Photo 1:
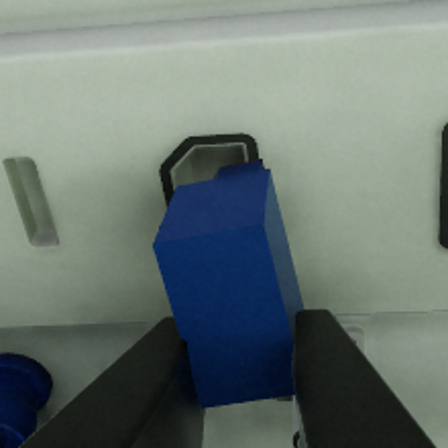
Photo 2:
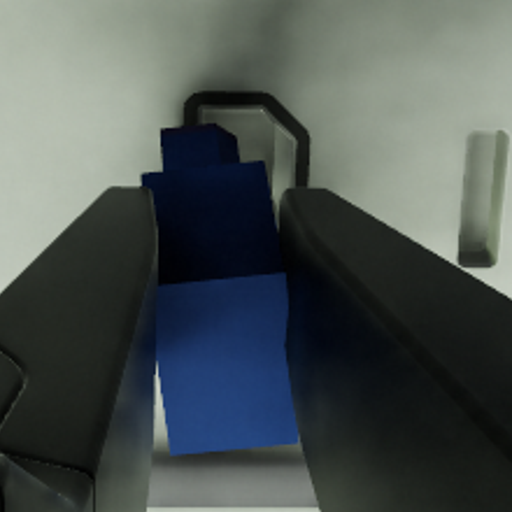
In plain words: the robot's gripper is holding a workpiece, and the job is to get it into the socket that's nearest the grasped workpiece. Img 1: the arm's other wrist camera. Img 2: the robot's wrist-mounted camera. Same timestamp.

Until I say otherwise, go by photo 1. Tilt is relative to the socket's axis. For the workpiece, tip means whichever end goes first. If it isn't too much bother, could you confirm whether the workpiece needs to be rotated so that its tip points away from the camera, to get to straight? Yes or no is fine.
No

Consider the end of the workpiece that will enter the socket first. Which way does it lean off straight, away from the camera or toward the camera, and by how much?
Away from the camera, 14.6°

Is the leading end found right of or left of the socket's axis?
right

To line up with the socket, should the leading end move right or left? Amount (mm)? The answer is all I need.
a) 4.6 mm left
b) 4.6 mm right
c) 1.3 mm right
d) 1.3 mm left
a

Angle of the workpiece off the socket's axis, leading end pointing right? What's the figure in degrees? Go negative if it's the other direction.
2.7
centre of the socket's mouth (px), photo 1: (216,202)
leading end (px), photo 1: (247,218)
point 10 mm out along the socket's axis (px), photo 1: (210,249)
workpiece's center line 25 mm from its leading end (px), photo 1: (231,314)
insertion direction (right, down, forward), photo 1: [0.06, -0.54, 0.84]
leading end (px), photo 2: (204,187)
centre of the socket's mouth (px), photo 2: (242,187)
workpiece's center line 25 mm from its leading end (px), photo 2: (224,358)
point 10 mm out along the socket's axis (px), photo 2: (253,225)
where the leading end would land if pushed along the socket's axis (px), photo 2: (202,177)
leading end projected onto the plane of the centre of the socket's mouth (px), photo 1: (248,206)

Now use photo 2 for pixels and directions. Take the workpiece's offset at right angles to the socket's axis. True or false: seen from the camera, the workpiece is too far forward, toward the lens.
True

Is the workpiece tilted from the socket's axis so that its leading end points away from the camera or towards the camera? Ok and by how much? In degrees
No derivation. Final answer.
towards, 14.3°

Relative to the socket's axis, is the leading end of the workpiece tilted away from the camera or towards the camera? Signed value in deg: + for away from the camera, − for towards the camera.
-14.3
